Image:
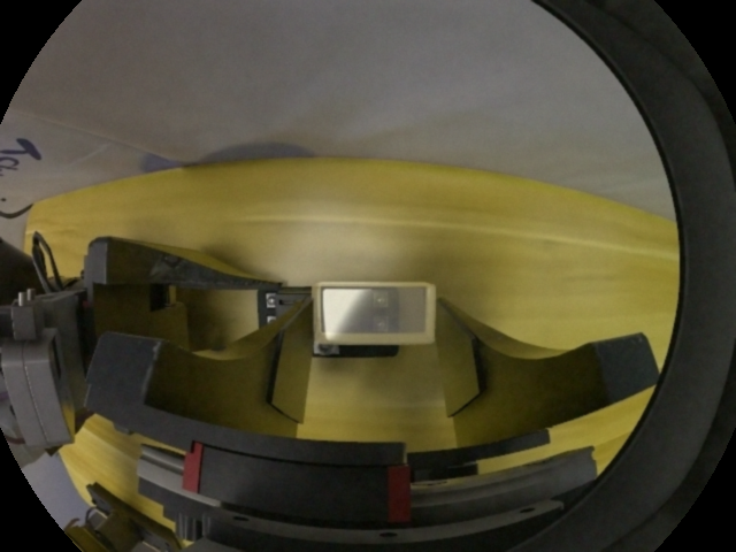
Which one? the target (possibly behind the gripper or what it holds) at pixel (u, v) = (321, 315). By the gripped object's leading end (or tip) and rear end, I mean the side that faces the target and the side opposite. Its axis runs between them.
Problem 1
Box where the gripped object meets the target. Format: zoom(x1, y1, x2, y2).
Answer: zoom(240, 120, 600, 480)
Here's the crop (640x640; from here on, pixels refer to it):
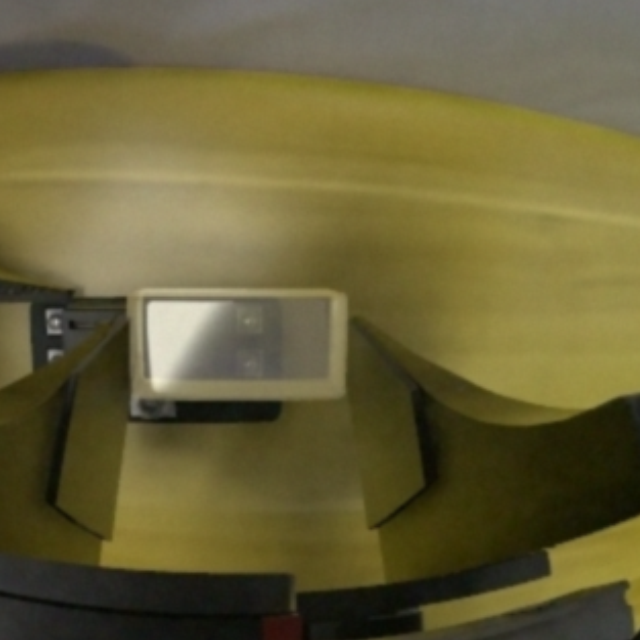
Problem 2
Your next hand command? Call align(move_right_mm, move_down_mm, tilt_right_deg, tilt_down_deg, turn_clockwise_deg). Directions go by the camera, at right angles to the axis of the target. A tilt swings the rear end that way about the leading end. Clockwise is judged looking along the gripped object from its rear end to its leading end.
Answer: align(-32.7, 4.9, 0, 0, -1)
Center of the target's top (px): x=143, y=348
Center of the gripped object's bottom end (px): x=236, y=336
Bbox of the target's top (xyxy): [59, 306, 232, 388]
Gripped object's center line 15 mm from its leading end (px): x=237, y=343
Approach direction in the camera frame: [0.00, -0.01, 1.00]
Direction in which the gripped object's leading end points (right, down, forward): [0.01, -0.02, 1.00]
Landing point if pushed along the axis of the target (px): x=236, y=335
